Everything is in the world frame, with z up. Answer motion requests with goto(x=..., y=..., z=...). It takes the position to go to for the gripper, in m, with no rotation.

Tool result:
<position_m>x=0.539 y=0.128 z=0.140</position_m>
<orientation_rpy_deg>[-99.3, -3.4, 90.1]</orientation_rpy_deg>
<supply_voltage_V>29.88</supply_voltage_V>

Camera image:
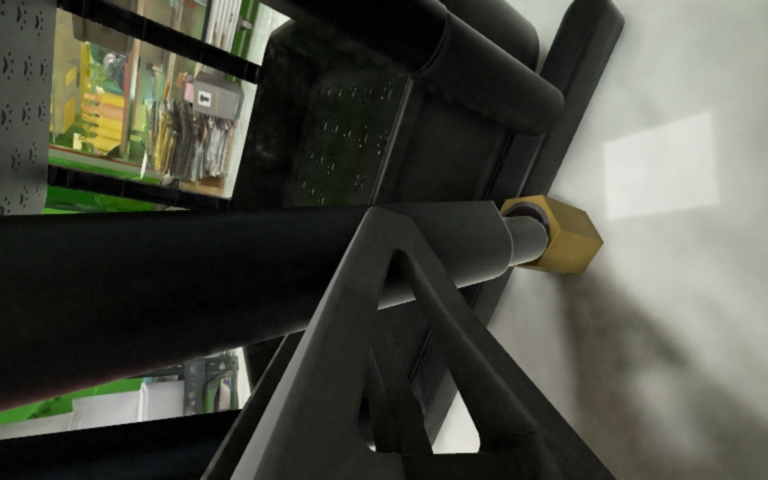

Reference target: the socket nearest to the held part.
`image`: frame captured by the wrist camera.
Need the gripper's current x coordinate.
0.539
